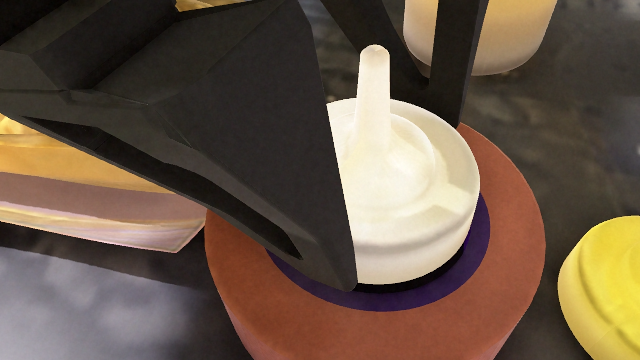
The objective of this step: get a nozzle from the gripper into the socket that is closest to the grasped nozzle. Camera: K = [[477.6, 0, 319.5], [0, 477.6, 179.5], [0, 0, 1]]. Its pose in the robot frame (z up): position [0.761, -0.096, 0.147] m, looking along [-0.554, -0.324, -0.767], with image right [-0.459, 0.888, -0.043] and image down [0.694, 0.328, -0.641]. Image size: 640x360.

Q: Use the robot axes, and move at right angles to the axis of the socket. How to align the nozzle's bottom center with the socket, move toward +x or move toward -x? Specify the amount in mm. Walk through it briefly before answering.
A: Move to the right ≈ 0.2 mm, along [-0.35, 0.94, 0.00]
Move further from the camera ≈ 0.2 mm, along [-0.94, -0.35, 0.00]
x: 0.2 × -0.35 + 0.2 × -0.94 = -0.3 mm
So: -x, 0.3 mm
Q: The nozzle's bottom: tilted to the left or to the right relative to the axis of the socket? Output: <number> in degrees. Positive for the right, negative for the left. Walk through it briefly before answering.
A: Bottom at [370, 200]
50 mm back along its center line: [375, 67]
If it were straight, that would be at [379, 56]
The difference has a component of 3.3 px to the left
At about 4.81 px/mm, that's 3.3 / 4.81 = 0.7 mm
Its top leans asin(0.7 / 50) = 1° that way, so its bottom points to the right
So: +1
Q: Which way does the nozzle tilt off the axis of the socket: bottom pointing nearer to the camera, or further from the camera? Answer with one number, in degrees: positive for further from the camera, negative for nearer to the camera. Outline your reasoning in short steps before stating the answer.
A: If it were straight, the nozzle would be seen about 38° from end-on
It's seen about 33° from end-on
Its top leans 38 - 33 = 5° nearer to the camera, so its bottom points further from the camera
So: +5
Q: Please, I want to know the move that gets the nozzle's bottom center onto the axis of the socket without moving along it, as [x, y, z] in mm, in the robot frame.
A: [-0.2, 0.1, 0.0]
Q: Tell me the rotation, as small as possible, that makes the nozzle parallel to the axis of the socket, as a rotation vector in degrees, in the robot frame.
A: [1, -4, 0]
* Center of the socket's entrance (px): [370, 208]
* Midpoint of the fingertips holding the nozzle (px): [390, 195]
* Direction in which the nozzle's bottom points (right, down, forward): [0.07, 0.58, 0.81]
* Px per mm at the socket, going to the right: 3.4
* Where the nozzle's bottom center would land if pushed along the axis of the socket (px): [369, 208]
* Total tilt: 4 deg
